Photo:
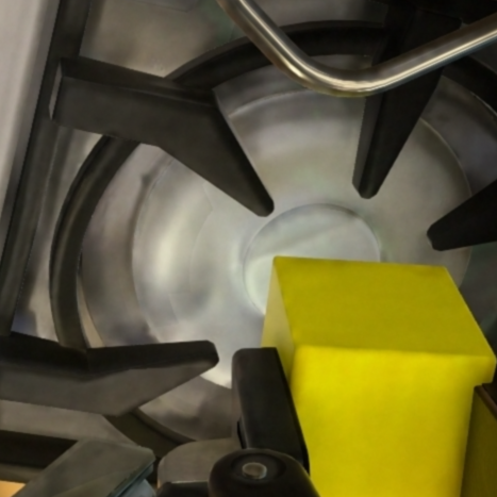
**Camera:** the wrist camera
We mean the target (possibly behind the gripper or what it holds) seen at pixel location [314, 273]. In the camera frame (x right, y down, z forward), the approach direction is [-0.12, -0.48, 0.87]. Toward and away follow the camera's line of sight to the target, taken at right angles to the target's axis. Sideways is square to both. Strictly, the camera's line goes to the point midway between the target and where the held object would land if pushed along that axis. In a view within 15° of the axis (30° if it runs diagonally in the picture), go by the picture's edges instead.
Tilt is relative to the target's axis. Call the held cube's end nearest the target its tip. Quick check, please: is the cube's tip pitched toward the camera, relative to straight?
No
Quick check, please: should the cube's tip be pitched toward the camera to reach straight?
Yes
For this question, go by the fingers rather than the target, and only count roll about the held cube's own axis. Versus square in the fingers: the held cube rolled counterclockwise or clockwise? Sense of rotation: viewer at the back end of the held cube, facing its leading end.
clockwise
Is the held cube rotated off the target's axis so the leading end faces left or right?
right
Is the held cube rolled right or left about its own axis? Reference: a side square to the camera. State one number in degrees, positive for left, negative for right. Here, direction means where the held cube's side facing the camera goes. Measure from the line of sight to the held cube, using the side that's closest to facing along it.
-24
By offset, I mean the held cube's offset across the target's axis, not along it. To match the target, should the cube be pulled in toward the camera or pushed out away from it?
Pushed out
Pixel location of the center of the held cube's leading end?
[346, 334]
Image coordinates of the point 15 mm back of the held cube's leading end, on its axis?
[362, 383]
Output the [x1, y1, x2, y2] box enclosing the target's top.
[250, 214, 380, 329]
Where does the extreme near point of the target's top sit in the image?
[289, 222]
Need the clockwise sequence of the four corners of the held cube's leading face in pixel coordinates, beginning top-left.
[272, 253], [446, 265], [414, 409], [252, 399]
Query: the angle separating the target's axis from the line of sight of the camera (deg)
35
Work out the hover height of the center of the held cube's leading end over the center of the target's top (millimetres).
47.4
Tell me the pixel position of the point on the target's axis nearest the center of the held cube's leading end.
[382, 407]
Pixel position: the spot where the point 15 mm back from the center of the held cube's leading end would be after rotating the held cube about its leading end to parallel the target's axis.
[372, 387]
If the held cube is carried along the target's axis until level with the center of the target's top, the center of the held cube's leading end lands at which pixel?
[283, 208]
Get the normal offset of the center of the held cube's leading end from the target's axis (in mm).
18.6
